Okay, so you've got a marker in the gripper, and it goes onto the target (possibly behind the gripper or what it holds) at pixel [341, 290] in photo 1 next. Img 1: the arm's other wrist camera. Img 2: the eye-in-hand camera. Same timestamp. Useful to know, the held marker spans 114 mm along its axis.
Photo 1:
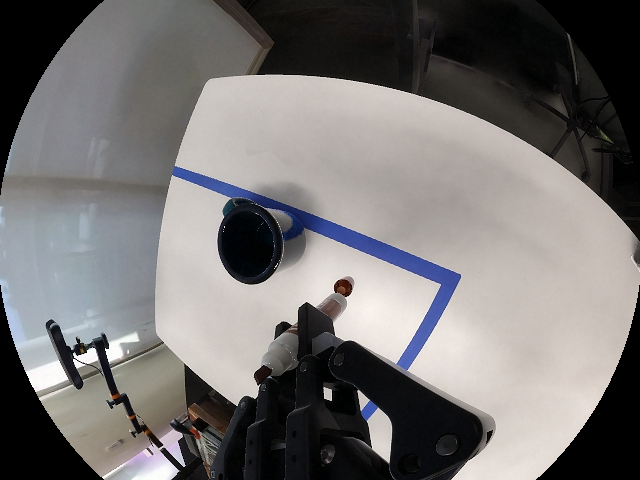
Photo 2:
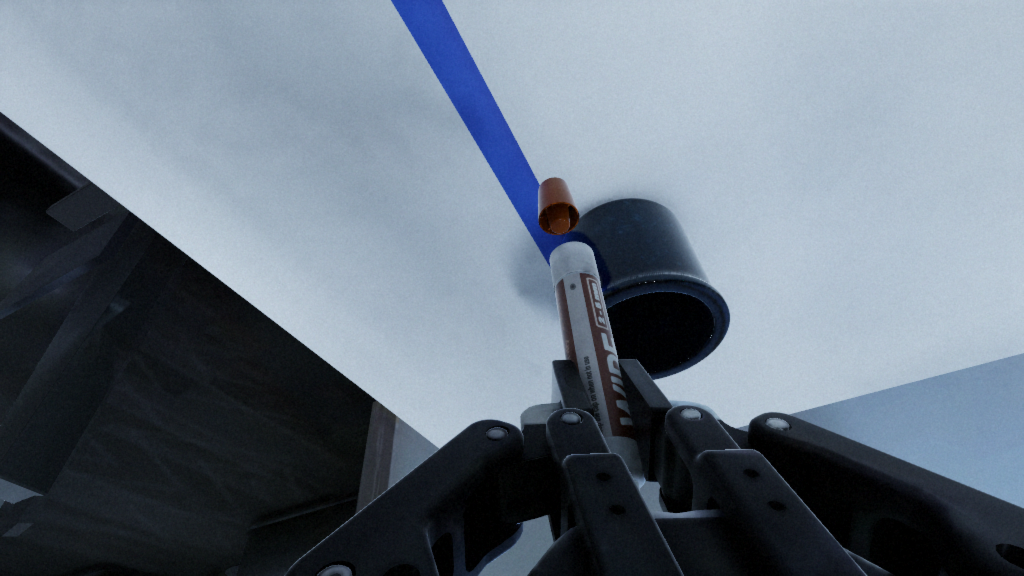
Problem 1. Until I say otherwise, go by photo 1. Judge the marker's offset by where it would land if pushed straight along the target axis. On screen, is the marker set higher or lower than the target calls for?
lower
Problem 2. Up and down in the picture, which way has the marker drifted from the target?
Down
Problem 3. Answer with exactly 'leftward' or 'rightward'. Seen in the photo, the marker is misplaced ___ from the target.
rightward
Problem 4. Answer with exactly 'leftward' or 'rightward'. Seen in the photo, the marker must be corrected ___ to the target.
leftward
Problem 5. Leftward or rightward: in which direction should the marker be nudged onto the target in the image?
Leftward
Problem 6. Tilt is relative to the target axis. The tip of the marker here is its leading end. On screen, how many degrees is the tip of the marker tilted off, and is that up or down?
2°, down
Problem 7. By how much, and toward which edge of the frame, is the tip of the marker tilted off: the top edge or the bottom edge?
2° toward the bottom edge
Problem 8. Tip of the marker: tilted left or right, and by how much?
Right by 2°
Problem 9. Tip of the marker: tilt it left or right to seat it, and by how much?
Left by 2°
